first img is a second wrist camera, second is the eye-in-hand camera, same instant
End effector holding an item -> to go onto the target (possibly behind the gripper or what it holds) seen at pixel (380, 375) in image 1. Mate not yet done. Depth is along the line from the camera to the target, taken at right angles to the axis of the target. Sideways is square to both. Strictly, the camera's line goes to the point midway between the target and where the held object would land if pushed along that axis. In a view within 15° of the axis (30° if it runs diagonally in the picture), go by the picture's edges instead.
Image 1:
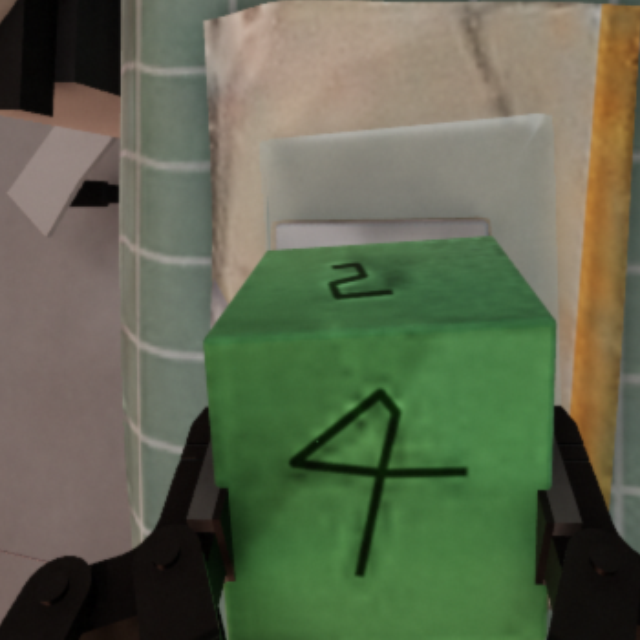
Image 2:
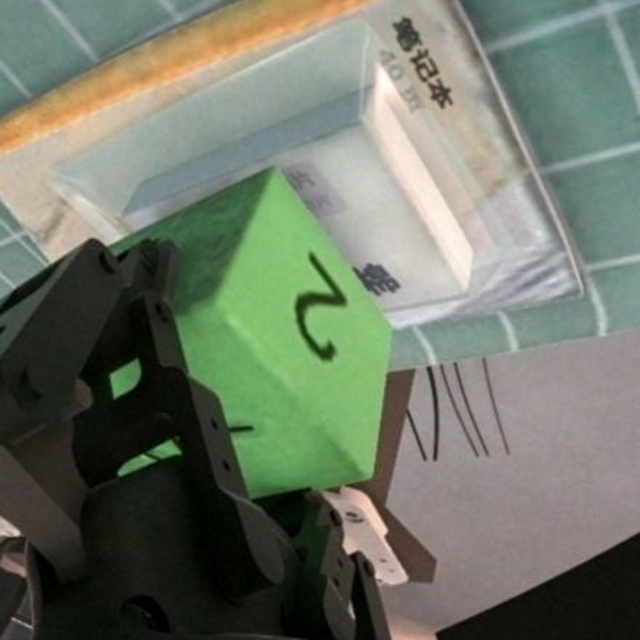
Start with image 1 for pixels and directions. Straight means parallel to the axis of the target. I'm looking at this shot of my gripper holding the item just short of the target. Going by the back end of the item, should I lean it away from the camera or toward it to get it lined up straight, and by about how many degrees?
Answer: Toward the camera, 5°
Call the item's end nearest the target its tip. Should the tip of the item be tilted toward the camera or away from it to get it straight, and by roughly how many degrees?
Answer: Away from the camera, 5°
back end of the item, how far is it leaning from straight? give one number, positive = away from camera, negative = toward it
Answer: +5°
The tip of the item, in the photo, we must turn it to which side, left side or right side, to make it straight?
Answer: right
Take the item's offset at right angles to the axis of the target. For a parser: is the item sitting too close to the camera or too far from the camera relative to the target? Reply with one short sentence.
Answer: It is too close to the camera.
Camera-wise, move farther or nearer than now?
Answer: Farther
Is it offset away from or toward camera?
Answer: Toward
